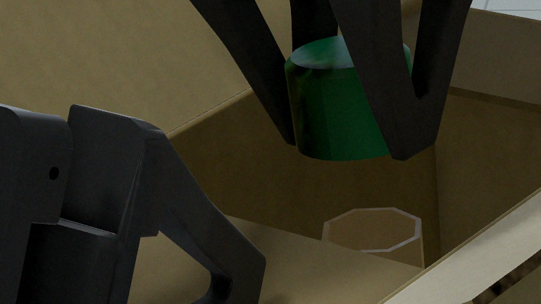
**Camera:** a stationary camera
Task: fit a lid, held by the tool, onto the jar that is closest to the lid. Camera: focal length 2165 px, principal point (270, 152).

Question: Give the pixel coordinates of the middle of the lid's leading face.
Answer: (358, 138)
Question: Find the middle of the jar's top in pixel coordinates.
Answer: (371, 229)
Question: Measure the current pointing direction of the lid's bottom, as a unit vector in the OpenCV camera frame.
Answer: [0.13, 0.94, 0.33]
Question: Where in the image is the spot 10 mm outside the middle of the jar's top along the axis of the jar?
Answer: (368, 193)
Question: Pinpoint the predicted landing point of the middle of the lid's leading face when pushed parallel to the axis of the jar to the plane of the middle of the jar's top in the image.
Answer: (365, 231)
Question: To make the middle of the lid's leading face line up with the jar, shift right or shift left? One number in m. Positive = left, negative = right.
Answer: -0.0016
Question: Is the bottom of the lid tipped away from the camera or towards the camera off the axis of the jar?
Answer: towards
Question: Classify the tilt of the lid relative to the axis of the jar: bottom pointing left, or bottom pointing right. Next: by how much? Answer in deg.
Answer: right, 3°
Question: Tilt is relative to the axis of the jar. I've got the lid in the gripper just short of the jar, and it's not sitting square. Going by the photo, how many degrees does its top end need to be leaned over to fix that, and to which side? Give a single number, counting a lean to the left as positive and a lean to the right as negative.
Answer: -3°
